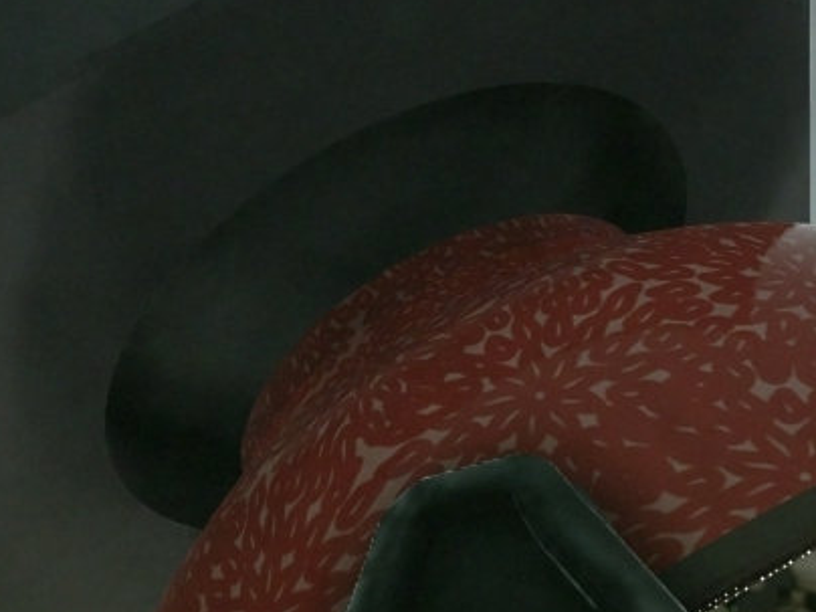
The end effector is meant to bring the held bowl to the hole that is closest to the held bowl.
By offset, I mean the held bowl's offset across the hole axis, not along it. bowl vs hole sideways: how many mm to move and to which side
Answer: 0.6 mm, left

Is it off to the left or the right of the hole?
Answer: right

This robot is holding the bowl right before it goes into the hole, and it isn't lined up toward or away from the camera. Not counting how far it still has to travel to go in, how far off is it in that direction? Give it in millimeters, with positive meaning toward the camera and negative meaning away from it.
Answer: -4.3 mm

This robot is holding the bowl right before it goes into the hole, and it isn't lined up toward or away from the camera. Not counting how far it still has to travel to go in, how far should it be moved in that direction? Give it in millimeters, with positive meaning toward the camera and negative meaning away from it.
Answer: +4.3 mm
